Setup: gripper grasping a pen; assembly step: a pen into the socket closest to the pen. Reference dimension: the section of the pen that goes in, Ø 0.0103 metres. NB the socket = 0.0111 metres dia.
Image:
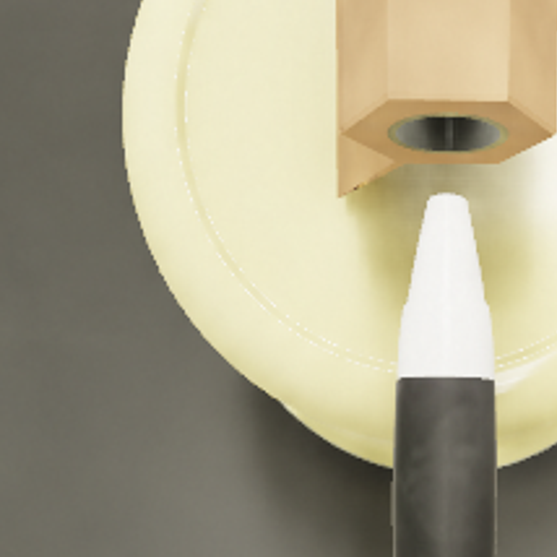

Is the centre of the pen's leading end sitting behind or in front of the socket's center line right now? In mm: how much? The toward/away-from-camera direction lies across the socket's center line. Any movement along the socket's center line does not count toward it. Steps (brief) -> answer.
Leading end at x=447, y=198, socket at x=448, y=134
Gap along the axis ≈ 7.3 mm
Pushed straight in, it lands at x=447, y=125
Its miss has a component of 9.1 px toward the viewer
Scale that way ≈ 3.28 px/mm
Offset = 9.1 / 3.28 = 2.8 mm
=> in front, 2.8 mm

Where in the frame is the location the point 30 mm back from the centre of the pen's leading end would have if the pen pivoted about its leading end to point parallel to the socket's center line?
x=445, y=487

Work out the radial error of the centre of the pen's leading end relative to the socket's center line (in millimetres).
2.8 mm
